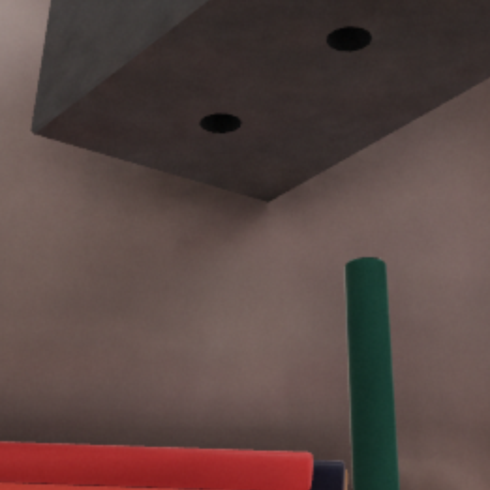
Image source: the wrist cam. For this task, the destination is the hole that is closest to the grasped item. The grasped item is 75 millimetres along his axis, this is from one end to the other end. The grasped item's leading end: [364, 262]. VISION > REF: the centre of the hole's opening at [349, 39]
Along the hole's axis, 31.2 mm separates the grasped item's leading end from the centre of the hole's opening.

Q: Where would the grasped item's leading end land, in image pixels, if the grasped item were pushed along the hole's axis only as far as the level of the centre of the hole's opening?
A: [351, 40]
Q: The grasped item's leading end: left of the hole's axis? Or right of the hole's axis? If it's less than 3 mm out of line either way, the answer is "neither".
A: neither
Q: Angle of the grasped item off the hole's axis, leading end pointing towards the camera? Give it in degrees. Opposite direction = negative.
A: 5
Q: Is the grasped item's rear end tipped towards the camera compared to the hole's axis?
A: no
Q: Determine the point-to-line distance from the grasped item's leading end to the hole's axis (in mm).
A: 0.4 mm
